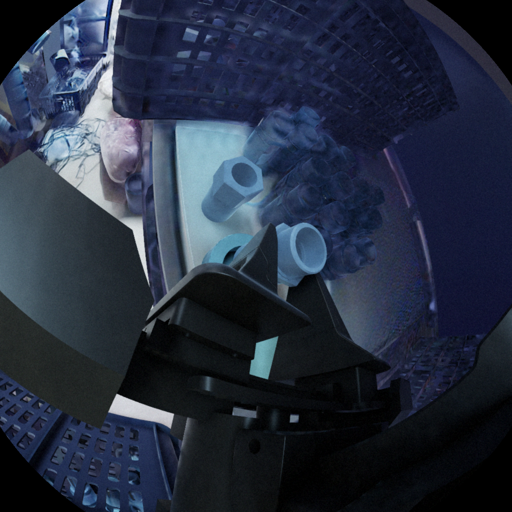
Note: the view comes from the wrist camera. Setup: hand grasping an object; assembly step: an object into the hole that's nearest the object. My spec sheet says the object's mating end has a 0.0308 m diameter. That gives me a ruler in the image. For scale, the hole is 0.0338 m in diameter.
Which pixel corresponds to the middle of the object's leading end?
(252, 265)
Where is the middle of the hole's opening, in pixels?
(244, 268)
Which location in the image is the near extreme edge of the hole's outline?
(223, 276)
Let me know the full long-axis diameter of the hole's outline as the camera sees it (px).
47 px
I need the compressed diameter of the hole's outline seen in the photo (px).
42 px
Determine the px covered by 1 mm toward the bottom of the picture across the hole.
1.4
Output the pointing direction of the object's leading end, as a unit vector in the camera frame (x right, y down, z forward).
[-0.53, 0.19, 0.83]
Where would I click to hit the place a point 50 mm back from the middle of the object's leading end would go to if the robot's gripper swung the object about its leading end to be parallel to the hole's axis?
(296, 248)
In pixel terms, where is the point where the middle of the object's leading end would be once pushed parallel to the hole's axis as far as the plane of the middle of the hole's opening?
(248, 266)
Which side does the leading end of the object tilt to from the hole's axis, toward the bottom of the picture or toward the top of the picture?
Up
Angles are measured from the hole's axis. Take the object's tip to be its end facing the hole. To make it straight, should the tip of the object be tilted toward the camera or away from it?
The tip should be tilted 4° away from the camera.
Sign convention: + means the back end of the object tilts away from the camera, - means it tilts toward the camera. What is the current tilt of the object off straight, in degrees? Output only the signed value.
+4
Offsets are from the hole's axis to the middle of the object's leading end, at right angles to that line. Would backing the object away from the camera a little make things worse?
Yes
